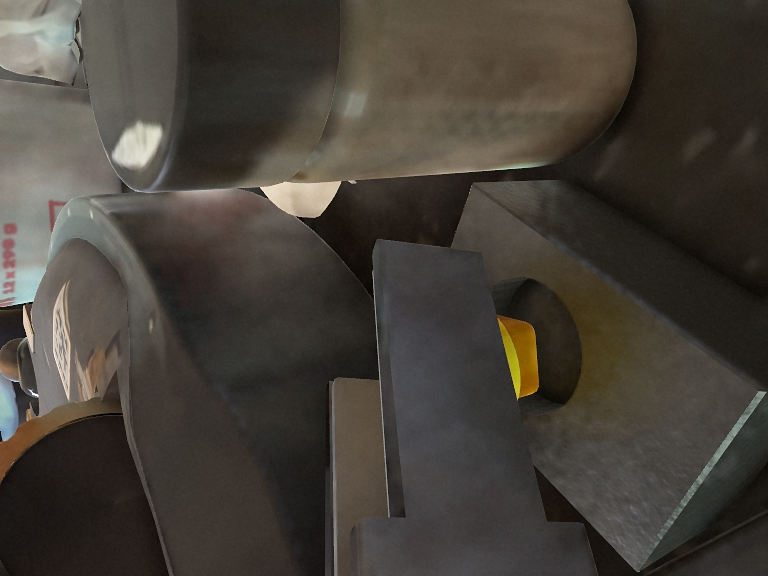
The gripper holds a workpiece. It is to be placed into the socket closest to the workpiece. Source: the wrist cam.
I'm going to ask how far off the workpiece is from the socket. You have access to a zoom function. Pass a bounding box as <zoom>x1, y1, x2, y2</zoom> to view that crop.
<zoom>370, 230, 660, 520</zoom>
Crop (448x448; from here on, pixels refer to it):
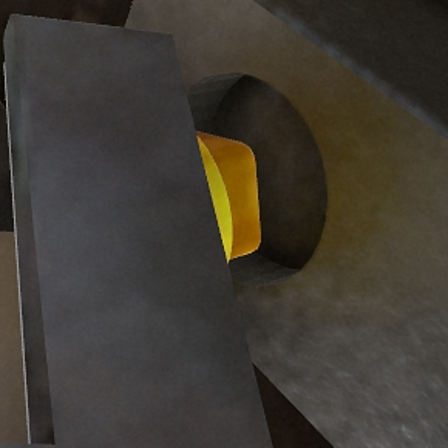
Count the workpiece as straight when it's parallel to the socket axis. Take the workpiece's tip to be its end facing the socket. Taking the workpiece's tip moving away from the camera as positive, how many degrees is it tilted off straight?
-11°
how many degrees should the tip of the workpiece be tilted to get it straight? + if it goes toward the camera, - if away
-11°
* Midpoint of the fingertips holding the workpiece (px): (36, 157)
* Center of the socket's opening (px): (237, 179)
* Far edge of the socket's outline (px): (165, 197)
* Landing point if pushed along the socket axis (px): (236, 185)
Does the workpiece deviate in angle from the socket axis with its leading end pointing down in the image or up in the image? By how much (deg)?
Up, 1°
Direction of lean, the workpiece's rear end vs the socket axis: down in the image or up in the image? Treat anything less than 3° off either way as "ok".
ok
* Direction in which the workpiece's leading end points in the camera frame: [0.88, -0.18, 0.43]
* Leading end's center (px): (224, 188)
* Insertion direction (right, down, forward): [0.80, -0.12, 0.59]
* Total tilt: 11°
